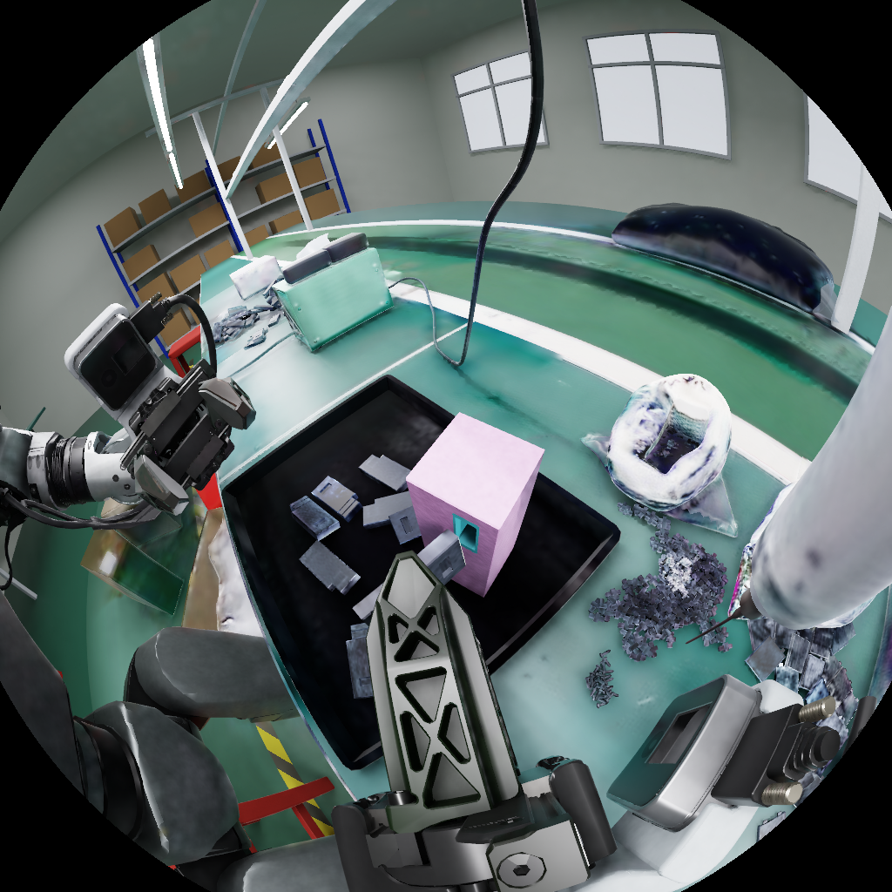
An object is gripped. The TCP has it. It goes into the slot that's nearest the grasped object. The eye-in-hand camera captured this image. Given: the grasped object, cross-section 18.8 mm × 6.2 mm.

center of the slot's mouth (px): (465,535)
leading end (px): (457,547)
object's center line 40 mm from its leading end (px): (371,621)
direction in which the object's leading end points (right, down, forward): [0.72, -0.54, 0.45]
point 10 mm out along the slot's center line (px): (450,558)
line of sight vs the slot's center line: 71 degrees
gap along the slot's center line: 4.1 mm
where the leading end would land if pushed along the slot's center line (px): (463,538)

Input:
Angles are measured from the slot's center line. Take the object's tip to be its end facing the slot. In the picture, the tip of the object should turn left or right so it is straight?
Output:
left

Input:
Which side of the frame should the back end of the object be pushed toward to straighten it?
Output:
Right

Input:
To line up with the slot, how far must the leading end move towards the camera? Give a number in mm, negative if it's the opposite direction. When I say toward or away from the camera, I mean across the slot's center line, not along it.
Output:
+4.6

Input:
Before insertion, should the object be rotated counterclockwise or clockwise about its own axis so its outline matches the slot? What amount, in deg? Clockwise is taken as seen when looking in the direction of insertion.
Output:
clockwise, 14 degrees
